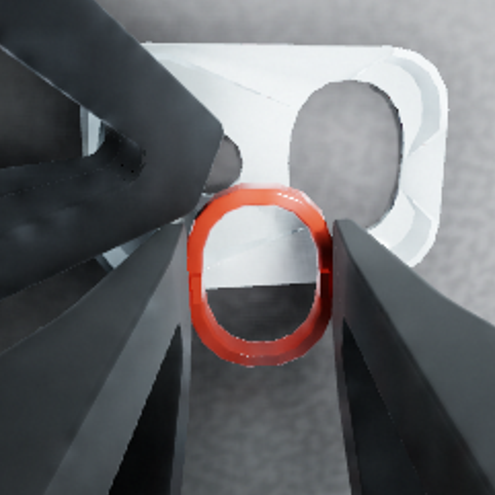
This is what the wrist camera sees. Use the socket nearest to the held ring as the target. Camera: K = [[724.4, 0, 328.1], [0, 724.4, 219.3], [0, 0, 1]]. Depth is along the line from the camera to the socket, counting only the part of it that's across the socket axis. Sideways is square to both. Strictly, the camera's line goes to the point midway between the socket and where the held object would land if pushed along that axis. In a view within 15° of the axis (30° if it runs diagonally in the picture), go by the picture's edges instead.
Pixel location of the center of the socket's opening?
[272, 170]
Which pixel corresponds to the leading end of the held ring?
[260, 271]
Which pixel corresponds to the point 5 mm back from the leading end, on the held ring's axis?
[261, 286]
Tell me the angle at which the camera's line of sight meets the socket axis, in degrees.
16°
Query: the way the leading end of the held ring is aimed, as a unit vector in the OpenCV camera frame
[-0.10, -0.35, 0.93]
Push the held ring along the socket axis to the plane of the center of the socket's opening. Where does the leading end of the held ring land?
[258, 264]
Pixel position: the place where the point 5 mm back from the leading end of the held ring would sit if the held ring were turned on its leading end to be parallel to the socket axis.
[265, 284]
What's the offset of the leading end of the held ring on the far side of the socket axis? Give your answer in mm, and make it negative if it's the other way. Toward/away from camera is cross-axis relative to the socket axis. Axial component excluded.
13
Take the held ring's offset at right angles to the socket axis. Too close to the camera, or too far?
Too far.
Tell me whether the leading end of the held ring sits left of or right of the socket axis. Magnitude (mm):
left, 8 mm
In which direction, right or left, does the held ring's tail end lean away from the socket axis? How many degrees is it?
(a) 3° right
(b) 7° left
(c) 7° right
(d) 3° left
b
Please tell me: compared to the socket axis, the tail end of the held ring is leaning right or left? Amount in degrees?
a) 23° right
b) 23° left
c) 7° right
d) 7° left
d
